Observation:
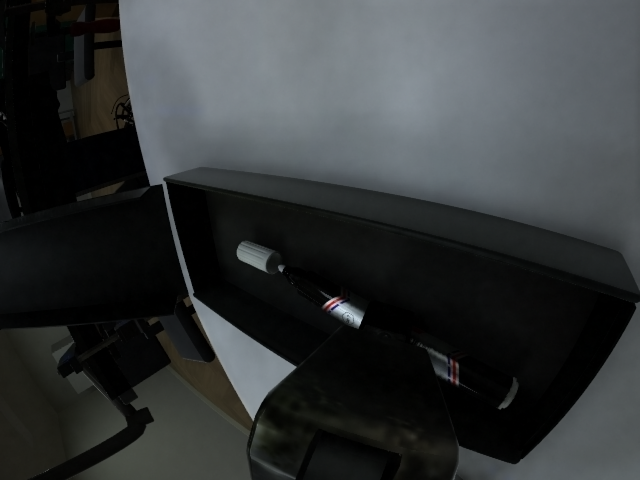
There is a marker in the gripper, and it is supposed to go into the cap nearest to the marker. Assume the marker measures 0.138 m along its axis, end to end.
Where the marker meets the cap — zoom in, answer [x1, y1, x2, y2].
[230, 210, 330, 310]
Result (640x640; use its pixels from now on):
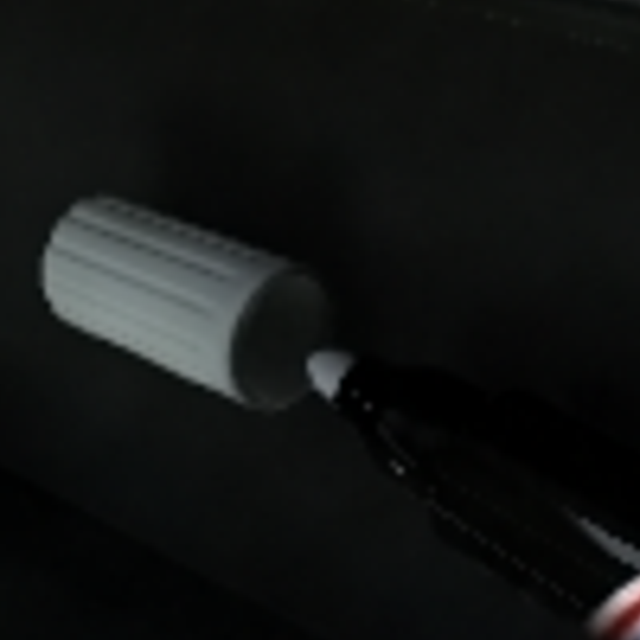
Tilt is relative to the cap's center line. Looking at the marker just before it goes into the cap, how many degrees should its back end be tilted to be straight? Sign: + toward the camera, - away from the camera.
+4°
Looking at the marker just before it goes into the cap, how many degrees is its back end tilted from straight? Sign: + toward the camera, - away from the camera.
-4°
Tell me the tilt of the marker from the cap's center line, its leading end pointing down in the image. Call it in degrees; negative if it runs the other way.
-8
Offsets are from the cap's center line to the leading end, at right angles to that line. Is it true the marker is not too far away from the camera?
No
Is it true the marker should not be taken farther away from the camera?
Yes
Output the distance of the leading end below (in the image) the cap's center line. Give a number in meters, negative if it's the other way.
+0.0007
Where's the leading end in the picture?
(312, 358)
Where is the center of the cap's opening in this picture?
(286, 339)
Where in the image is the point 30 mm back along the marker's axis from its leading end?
(570, 516)
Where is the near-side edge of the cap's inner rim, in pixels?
(245, 322)
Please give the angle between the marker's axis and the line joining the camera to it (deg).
55°
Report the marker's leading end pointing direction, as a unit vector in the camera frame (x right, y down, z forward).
[-0.77, -0.38, 0.51]
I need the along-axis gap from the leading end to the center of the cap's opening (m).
0.0023 m
